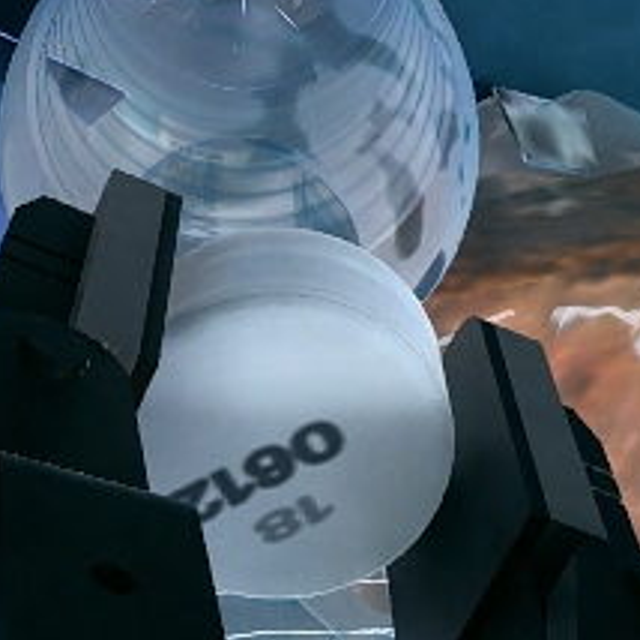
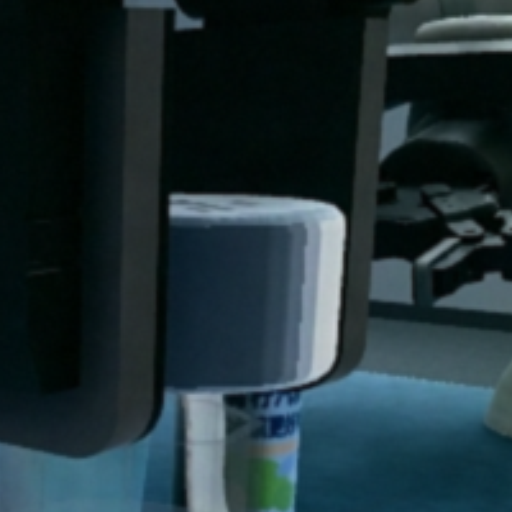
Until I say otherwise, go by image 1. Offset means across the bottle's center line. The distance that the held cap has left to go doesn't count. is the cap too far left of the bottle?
no

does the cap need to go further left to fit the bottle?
yes

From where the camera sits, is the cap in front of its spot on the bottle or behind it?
behind

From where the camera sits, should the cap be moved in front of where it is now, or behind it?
in front

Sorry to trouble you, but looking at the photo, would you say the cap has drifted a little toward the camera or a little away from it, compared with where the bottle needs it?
away
